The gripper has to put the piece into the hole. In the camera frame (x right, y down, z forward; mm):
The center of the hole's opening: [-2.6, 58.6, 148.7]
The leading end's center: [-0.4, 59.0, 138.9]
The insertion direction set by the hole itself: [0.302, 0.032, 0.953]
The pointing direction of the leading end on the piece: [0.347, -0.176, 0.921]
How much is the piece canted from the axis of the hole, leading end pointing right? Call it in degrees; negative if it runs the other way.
3.1
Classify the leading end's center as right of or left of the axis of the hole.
Right
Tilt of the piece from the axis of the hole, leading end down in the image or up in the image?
Up
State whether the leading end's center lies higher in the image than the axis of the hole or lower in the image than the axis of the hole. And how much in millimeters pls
Lower, 0.7 mm
